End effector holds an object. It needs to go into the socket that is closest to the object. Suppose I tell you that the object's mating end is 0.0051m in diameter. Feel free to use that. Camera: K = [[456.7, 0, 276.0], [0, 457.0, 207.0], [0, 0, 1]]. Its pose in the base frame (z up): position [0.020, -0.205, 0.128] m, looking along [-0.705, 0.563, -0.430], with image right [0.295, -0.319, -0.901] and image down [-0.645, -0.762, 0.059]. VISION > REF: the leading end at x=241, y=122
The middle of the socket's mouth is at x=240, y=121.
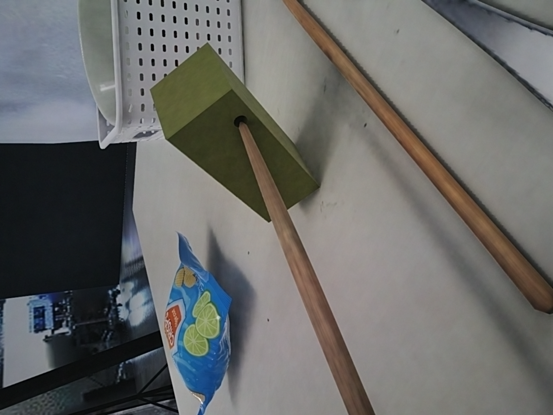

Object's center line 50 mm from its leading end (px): x=276, y=208
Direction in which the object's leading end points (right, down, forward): [-0.30, -0.73, 0.61]
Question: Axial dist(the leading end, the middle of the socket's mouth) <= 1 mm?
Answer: Yes
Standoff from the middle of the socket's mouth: 0.2 mm
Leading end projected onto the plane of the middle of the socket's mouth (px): x=241, y=122
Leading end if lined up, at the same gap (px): x=240, y=121
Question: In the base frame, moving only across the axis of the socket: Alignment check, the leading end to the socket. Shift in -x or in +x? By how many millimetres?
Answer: +x, 0.6 mm
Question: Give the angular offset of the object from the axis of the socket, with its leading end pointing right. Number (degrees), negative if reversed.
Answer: 3
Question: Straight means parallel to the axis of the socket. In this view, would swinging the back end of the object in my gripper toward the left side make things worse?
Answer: Yes
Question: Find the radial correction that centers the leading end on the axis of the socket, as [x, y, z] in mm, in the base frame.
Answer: [0.6, 0.1, 0.3]
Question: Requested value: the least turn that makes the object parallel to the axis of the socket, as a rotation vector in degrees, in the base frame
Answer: [2, 0, 2]
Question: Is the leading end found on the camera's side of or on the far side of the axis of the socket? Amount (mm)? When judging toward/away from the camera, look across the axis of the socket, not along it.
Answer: Far side, 0.7 mm
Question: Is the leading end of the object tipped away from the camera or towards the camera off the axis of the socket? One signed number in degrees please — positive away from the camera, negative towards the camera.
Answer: -1
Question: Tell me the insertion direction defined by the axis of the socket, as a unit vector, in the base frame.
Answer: [-0.08, 1.00, 0.00]
